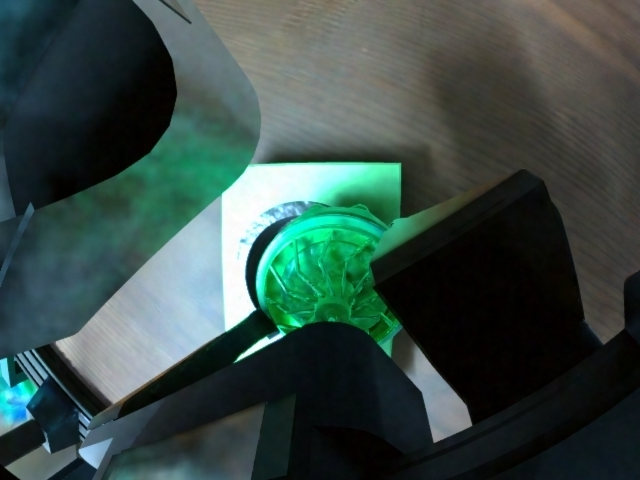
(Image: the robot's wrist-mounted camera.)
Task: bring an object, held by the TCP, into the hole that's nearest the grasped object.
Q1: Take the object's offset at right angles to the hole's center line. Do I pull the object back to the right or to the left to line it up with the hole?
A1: left
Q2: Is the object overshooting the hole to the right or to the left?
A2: right
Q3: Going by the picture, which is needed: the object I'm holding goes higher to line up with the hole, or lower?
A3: lower
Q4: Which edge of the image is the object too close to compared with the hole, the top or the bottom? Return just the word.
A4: top
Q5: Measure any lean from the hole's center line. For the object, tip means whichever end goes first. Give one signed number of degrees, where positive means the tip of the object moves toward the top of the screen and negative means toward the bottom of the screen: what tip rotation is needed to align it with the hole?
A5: -15
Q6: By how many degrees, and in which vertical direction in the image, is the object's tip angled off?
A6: 15° up
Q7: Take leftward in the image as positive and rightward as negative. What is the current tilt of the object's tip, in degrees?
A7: 7°
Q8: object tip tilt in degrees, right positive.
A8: -7
